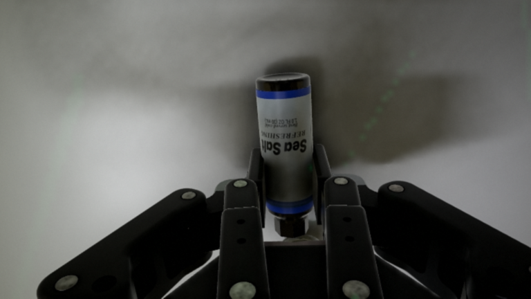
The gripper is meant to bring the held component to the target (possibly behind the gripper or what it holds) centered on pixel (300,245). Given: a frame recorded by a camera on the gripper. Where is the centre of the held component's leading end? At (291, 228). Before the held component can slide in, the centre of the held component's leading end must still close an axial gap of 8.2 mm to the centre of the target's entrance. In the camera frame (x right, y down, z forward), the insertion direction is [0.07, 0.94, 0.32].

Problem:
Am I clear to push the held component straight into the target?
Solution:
No. Move the held component 4 mm to the right and 2 mm nearer to the camera. Then slide it straight in.
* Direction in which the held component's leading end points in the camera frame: [0.08, 0.94, 0.33]
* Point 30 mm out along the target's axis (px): (298, 189)
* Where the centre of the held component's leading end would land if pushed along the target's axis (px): (292, 243)
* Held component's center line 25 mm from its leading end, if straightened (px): (289, 182)
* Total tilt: 0°
